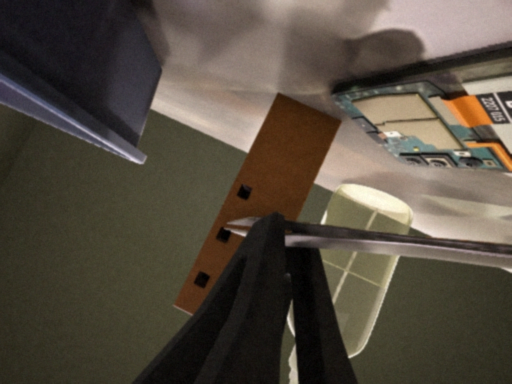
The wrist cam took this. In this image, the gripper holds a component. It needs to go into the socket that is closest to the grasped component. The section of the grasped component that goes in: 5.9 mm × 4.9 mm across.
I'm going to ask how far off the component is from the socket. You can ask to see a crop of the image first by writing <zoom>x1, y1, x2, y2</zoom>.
<zoom>170, 180, 270, 280</zoom>
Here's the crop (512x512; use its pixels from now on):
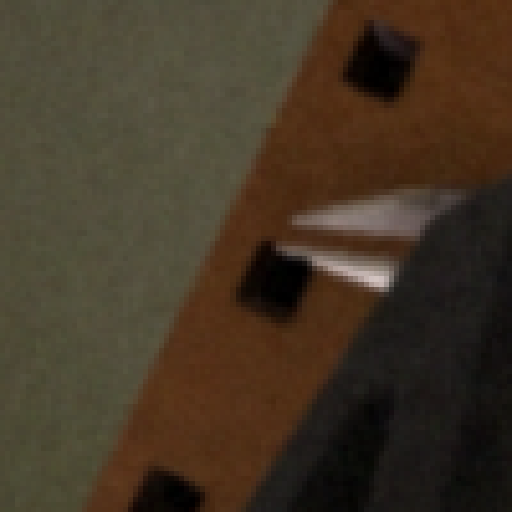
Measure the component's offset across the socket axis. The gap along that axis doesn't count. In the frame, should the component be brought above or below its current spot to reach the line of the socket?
Below
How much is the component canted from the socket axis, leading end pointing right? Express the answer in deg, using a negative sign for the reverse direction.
-23
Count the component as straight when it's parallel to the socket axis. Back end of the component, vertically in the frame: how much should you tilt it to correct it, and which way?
3°, up
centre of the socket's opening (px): [274, 282]
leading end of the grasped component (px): [284, 234]
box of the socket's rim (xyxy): [230, 236, 317, 328]
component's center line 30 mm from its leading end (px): [390, 246]
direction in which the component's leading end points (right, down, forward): [-0.38, 0.07, 0.92]
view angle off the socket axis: 6 degrees
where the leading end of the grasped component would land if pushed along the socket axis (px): [284, 234]
